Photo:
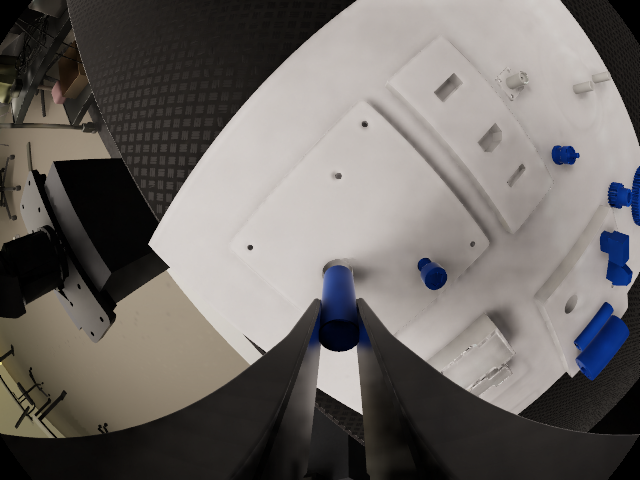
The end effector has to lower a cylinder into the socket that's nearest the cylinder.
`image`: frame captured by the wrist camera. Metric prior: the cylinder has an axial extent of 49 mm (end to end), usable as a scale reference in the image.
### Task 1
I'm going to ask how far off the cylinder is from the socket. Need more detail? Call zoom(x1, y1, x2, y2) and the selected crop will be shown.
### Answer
zoom(280, 220, 410, 350)
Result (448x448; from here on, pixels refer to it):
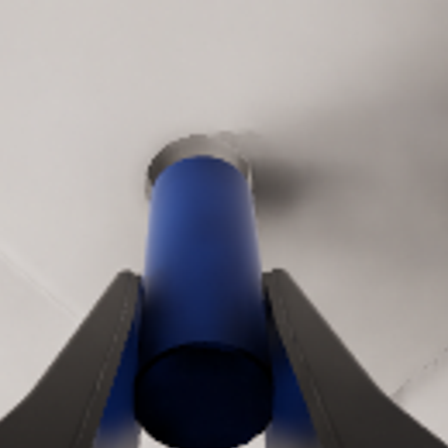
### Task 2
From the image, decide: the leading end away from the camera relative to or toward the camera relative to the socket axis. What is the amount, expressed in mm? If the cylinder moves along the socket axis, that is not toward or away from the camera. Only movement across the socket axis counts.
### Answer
Away, 0.4 mm
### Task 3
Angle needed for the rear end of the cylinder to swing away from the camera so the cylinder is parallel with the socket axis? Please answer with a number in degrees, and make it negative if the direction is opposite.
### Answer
-3
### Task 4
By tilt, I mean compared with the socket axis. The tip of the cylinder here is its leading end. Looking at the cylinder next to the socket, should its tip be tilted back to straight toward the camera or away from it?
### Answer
Its tip should be tilted back away from the camera.
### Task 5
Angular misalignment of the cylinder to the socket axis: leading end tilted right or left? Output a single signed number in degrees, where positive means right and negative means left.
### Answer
0
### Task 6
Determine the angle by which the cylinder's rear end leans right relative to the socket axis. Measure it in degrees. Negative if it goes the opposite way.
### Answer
0
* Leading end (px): x=201, y=201
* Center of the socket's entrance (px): x=198, y=186
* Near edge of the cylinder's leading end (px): x=201, y=154
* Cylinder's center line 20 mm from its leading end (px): x=202, y=267
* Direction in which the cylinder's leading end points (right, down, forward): [0.06, -0.31, 0.95]
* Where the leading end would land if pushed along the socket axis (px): x=201, y=188
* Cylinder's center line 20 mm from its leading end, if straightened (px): x=201, y=260
